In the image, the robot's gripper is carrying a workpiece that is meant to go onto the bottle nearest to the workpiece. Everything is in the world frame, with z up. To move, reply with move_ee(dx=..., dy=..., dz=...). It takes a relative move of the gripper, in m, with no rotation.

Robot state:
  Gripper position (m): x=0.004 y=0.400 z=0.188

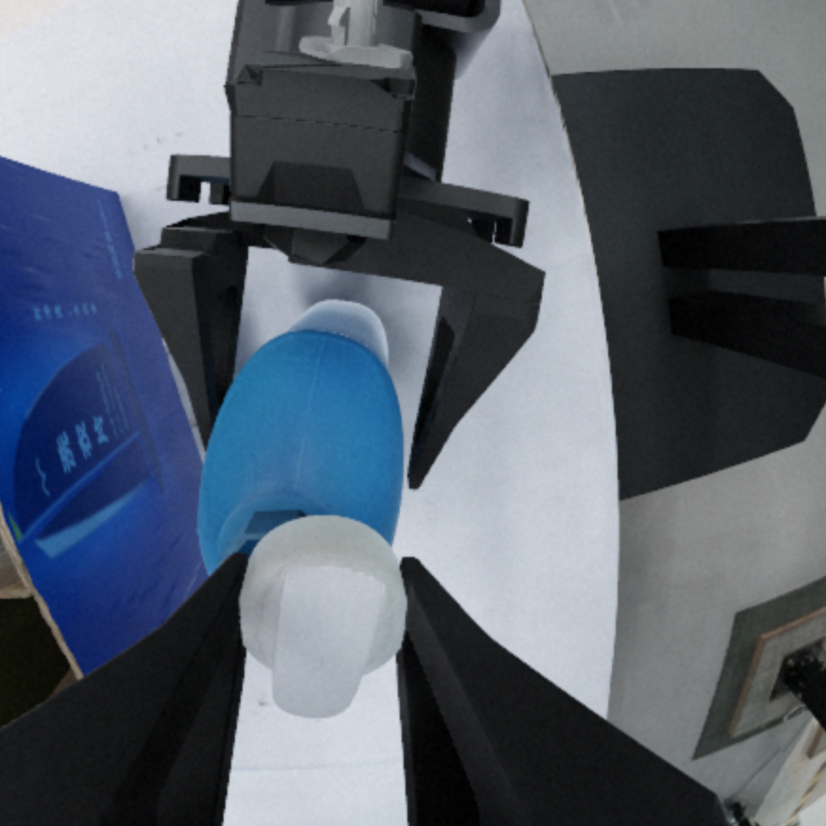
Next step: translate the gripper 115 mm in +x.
move_ee(dx=0.115, dy=0.000, dz=0.000)

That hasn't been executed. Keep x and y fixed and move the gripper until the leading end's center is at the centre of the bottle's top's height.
move_ee(dx=0.000, dy=0.000, dz=-0.002)
